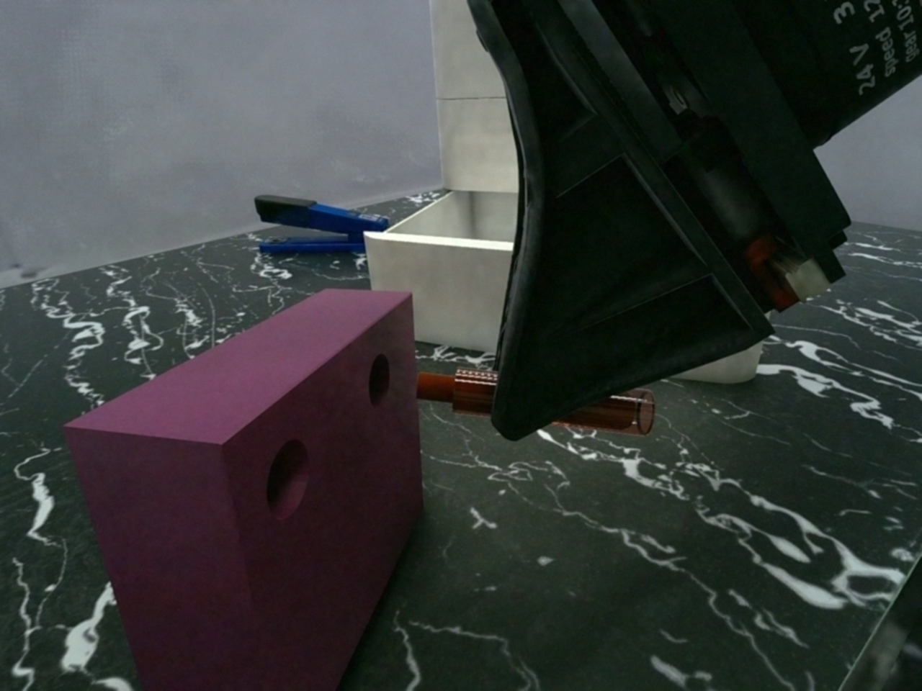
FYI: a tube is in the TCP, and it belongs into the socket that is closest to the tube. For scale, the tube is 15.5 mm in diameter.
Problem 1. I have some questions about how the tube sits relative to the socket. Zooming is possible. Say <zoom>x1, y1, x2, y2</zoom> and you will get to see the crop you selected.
<zoom>300, 270, 510, 480</zoom>
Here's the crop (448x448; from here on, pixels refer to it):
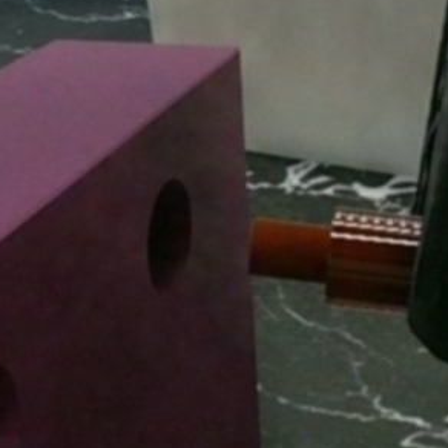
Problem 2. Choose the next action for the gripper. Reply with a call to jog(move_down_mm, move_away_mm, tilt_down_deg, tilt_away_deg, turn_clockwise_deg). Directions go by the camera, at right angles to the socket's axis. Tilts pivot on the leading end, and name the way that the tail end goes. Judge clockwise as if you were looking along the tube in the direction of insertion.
jog(-0.5, 3.5, -2, -13, 0)
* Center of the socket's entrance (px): (170, 237)
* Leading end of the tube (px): (252, 246)
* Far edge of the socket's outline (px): (190, 238)
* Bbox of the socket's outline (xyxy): [147, 178, 191, 295]
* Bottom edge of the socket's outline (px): (165, 296)
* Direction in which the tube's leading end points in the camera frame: [-0.99, -0.12, 0.00]
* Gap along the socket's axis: 15 mm
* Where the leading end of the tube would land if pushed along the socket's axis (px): (162, 239)
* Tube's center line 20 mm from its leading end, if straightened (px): (377, 256)
